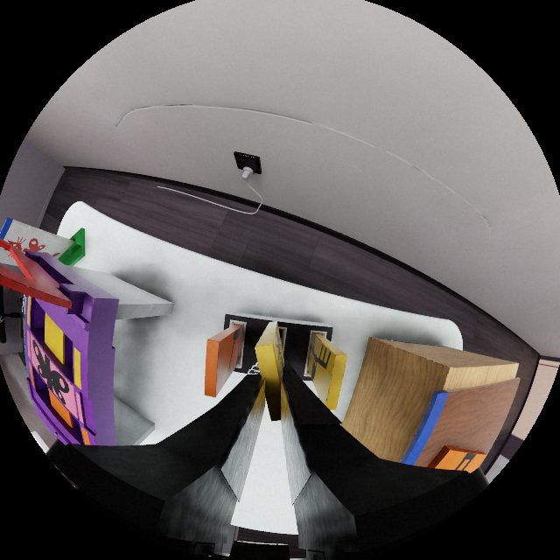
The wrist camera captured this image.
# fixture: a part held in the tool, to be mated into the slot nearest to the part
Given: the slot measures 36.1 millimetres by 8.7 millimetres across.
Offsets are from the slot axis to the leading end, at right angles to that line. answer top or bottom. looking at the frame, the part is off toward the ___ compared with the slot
top

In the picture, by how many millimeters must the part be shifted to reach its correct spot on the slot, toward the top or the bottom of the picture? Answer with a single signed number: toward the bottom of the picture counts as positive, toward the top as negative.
+8.0 mm

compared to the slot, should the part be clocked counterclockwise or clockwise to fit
clockwise

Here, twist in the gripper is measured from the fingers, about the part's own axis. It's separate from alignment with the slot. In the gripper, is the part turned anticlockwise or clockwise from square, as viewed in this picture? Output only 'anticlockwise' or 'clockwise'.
anticlockwise

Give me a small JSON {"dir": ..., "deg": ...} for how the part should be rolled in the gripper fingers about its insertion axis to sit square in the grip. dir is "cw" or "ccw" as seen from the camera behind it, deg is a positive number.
{"dir": "cw", "deg": 13}
